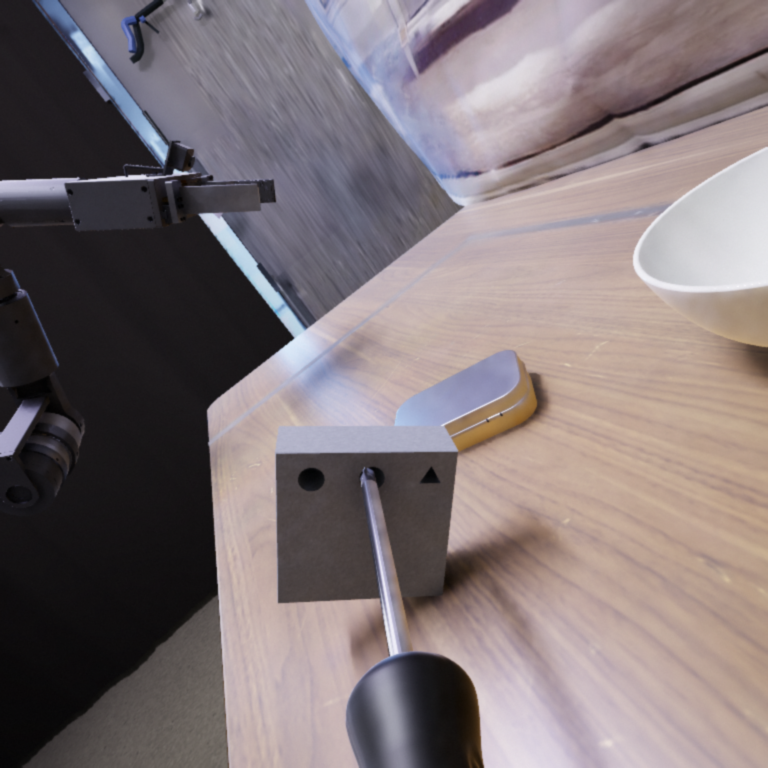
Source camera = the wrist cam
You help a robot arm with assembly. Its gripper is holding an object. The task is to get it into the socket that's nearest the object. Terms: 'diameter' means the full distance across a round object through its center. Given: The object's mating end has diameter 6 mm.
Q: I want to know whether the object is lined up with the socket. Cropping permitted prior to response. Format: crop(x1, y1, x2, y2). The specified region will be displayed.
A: crop(320, 400, 420, 500)
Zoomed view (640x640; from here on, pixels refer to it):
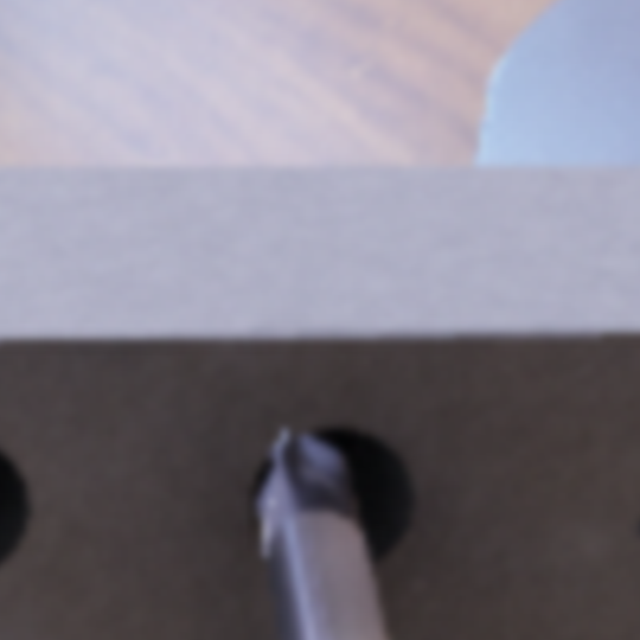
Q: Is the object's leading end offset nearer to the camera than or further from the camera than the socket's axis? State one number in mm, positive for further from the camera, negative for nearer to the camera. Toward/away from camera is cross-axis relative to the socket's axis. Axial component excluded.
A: -7.7
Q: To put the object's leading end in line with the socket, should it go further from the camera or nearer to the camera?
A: further
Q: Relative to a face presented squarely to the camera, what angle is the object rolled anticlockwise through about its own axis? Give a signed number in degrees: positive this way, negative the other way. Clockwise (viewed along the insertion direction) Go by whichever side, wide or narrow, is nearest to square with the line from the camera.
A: -23
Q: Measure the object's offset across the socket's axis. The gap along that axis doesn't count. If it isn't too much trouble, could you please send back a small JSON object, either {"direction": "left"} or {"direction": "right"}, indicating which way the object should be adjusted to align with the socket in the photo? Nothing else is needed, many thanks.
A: {"direction": "right"}
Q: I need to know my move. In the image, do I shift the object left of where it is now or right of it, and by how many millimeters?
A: Right of it, 1.5 mm
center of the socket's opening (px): (331, 503)
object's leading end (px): (295, 442)
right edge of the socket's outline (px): (413, 485)
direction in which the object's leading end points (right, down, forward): [-0.12, -0.33, 0.94]
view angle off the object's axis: 29°
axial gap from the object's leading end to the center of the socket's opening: 5.0 mm
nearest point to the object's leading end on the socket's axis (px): (339, 542)
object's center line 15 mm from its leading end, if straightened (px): (319, 565)
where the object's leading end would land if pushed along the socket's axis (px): (287, 405)
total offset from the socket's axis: 7.9 mm
